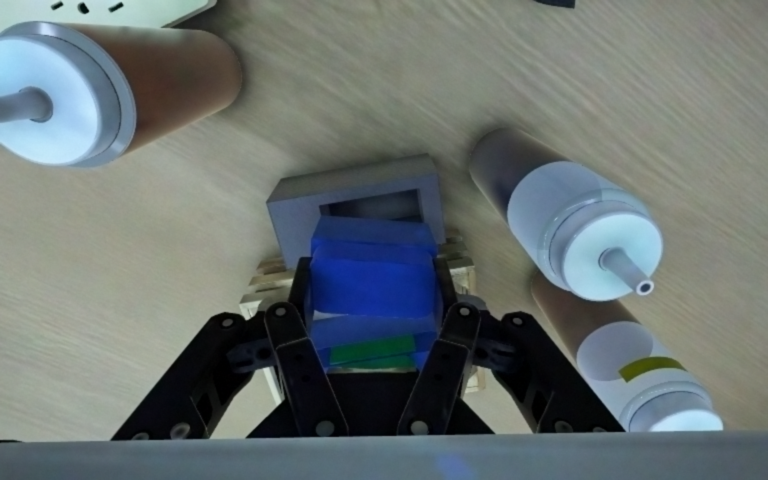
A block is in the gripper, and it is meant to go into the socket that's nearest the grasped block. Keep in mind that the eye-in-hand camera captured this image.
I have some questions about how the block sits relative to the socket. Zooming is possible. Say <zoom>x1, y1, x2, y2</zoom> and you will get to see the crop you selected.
<zoom>280, 140, 460, 320</zoom>
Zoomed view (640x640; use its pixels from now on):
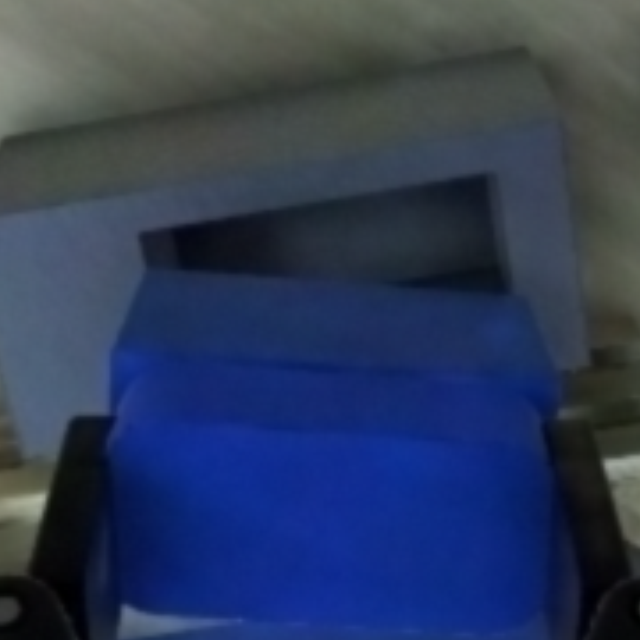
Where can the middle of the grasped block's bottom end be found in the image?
(331, 371)
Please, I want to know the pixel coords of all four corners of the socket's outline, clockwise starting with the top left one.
(136, 232), (497, 170), (520, 335), (177, 392)
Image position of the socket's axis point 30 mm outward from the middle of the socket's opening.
(334, 357)
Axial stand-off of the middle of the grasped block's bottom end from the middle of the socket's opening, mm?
24.3 mm
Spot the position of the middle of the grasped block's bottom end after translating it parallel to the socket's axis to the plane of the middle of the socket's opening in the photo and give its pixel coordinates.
(330, 312)
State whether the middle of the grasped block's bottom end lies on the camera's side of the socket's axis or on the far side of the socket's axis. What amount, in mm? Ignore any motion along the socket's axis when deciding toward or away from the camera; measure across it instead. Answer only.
5.2 mm to the far side
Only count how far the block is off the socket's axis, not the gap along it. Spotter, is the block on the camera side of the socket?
No
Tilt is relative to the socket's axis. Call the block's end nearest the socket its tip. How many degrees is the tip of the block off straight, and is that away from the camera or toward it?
5°, away from the camera
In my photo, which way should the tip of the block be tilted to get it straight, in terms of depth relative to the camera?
Toward the camera
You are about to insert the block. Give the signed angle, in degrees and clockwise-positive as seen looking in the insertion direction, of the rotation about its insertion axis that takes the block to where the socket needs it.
-15°
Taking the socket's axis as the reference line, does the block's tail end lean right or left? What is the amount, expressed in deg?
1° left
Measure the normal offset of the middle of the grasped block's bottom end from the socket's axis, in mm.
5.2
